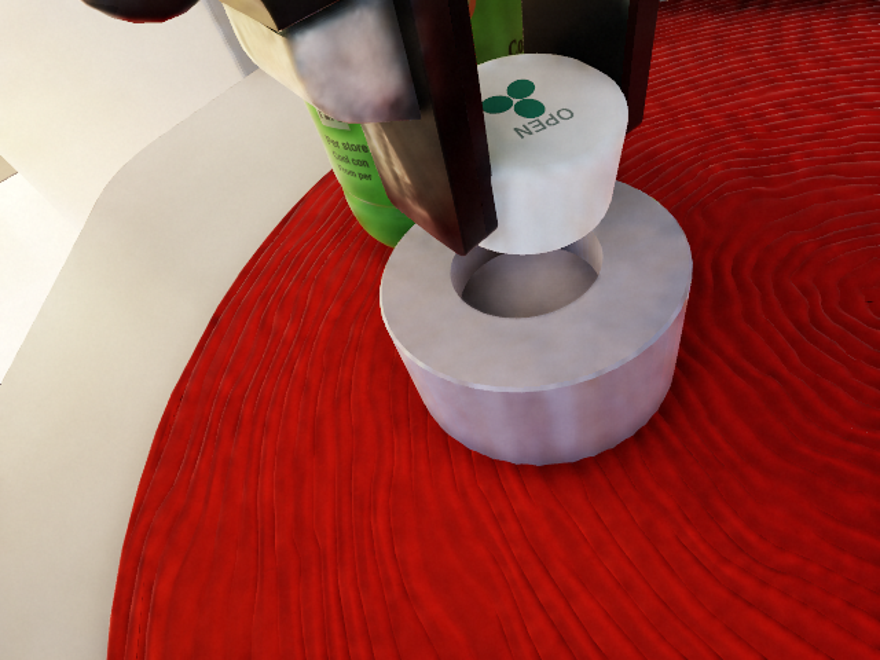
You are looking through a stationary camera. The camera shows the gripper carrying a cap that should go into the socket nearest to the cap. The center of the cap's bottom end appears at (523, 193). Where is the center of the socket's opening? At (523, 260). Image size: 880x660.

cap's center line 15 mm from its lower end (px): (525, 119)
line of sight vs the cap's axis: 46 degrees
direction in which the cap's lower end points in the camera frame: [0.12, 0.52, 0.85]
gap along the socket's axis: 17.2 mm
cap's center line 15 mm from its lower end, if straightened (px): (512, 113)
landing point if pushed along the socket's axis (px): (533, 262)

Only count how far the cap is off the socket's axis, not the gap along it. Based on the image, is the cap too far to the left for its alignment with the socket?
No

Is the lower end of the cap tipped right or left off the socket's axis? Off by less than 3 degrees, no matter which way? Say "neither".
left

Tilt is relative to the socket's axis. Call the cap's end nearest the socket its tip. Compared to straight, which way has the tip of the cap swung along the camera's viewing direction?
Away from the camera

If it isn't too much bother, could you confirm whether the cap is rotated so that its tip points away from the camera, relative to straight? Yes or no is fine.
Yes

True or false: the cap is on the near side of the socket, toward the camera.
True
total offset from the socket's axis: 2.2 mm
